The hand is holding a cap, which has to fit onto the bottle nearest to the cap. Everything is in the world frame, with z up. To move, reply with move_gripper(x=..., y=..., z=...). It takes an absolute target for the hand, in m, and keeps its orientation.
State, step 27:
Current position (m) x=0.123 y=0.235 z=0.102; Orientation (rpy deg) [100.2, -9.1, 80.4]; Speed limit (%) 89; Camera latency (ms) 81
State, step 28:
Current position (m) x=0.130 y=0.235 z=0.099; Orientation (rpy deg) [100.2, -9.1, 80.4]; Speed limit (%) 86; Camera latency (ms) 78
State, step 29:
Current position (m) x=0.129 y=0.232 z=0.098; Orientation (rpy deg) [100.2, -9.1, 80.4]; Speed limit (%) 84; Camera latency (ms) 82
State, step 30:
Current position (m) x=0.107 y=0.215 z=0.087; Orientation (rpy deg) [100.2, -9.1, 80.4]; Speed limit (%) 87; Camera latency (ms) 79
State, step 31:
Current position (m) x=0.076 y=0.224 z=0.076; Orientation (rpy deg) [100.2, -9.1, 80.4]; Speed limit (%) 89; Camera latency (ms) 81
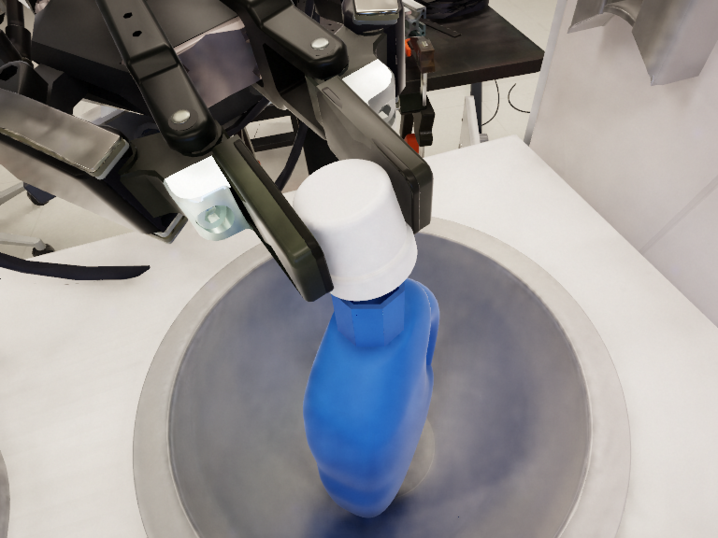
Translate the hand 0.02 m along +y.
move_gripper(x=0.076, y=0.244, z=0.076)
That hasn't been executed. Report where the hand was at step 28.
x=0.130 y=0.235 z=0.099
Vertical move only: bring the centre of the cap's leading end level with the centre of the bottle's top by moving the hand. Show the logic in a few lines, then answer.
Now at x=0.076 y=0.224 z=0.076
Move by x=0.000 y=0.000 z=-0.008
x: 0.076 + 0.000 = 0.076
y: 0.224 + 0.000 = 0.224
z: 0.076 - 0.008 = 0.068
Answer: move_gripper(x=0.076, y=0.224, z=0.068)
